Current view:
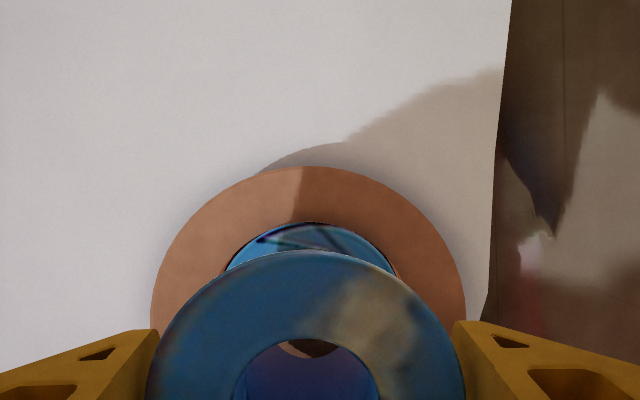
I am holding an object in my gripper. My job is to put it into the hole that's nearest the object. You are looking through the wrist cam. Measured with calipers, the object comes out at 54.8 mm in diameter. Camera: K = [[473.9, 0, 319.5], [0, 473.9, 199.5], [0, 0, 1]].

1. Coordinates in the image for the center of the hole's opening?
(309, 325)
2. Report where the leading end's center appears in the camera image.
(309, 316)
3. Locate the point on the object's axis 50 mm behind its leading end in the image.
(306, 392)
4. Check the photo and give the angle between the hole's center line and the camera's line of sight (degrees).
18°
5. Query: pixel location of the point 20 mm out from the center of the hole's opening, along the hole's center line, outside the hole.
(308, 351)
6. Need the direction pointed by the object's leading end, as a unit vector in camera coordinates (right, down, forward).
[-0.01, -0.03, 1.00]
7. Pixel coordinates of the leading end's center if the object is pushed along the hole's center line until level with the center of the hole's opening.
(309, 314)
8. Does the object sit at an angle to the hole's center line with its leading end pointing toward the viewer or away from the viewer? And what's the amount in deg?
away, 2°
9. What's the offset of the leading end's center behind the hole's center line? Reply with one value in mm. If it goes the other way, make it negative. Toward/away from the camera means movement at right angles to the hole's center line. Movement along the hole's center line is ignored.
-3.3
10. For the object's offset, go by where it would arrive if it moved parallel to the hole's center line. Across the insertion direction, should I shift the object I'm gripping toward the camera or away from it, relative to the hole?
I should shift it away from the camera.
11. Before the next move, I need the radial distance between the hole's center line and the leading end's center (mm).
3.3 mm
